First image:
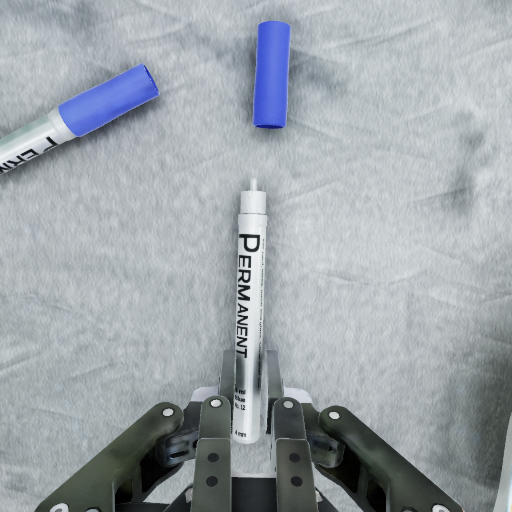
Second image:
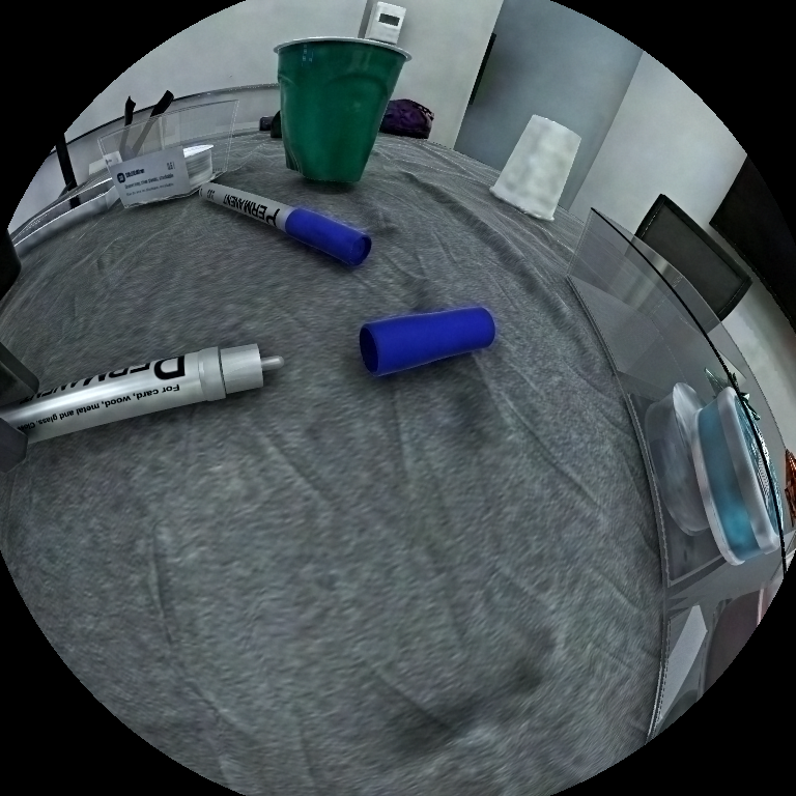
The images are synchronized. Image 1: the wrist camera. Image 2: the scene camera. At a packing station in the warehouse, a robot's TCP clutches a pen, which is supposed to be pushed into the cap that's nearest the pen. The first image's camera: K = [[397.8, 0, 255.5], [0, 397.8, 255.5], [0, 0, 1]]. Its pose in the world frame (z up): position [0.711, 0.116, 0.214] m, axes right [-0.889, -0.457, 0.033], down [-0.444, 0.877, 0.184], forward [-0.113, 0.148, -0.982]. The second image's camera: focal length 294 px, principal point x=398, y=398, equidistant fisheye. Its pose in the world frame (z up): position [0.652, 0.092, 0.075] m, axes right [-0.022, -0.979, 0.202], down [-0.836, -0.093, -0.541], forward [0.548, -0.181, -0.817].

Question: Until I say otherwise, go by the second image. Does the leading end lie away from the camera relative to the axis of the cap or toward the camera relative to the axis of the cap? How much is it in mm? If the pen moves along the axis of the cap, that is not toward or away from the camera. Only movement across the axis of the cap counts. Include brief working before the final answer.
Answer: The second image: leading end at x=284, y=361, cap at x=368, y=350
The first image: leading end at x=253, y=177, cap at x=269, y=126
Let g be the gap along the axis, d the offset away from the second image's camera, and s the offset downward in the second image
s ≈ -3.0 mm
In the second image it looks 25.6 mm out along the axis: 0.94 g + 0.33 d + 0.01 s = 25.6
In the first image it looks -6.6 mm across the axis (right is positive): -0.68 d + 0.73 s = -6.6
Solving: g = 25.0 mm, d = 6.5 mm
So: Away, 6.5 mm

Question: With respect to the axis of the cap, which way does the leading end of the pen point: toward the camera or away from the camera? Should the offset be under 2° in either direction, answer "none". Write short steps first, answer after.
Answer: Leading end at x=284, y=361
50 mm back along its center line: x=127, y=392
If it were straight, that would be at x=137, y=405
The difference has a component of 8.4 px toward the camera
At about 1.38 px/mm, that's 8.4 / 1.38 = 6.1 mm
Its tail end leans asin(6.1 / 50) = 7° that way, so its leading end points away from the camera
So: Away
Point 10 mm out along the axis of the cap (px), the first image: x=268, y=147
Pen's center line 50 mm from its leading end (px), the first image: x=251, y=274
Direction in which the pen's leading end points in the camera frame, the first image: [0.03, -1.00, -0.04]
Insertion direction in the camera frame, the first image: [0.05, -0.98, -0.19]
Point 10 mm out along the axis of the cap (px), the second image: x=337, y=358
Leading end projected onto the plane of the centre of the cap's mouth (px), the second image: x=359, y=342
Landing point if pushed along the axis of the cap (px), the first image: x=256, y=126

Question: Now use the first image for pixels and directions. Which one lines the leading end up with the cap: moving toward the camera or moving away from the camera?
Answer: Toward

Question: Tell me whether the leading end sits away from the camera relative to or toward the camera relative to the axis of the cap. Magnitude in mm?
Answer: Away, 2.7 mm

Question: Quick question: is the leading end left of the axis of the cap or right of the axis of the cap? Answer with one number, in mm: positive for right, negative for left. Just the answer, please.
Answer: -6.5

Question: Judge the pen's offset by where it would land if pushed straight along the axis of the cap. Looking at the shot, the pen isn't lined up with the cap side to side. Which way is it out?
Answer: Left
